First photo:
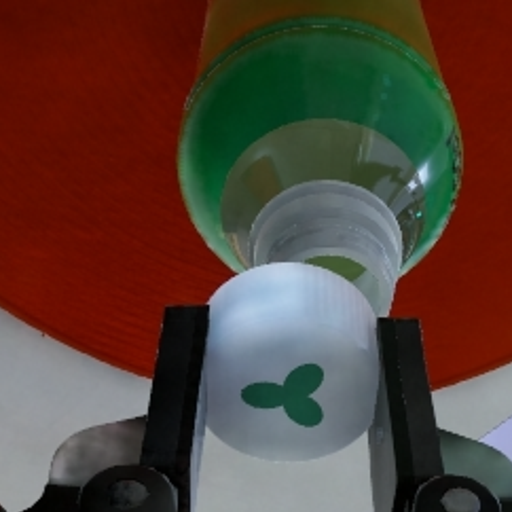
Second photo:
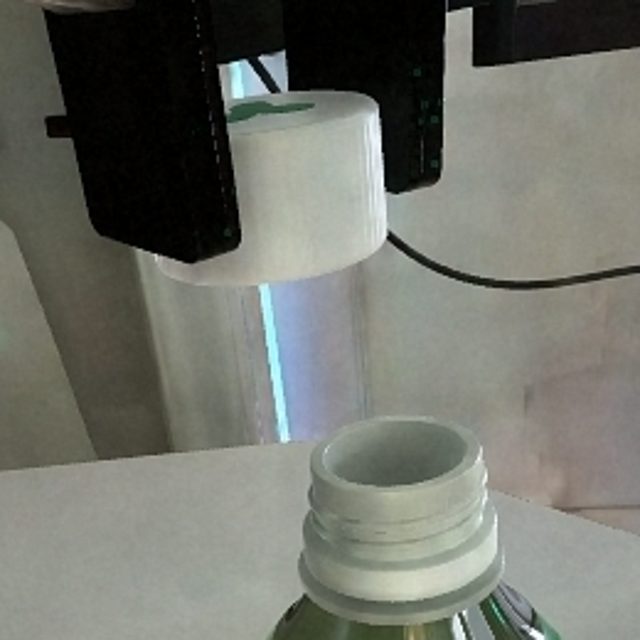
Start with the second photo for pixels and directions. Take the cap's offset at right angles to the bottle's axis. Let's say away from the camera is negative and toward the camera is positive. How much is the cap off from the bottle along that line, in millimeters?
-3.0 mm
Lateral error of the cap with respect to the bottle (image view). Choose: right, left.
Left
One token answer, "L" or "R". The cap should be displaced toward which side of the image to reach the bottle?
R
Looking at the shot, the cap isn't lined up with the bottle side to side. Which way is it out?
Left
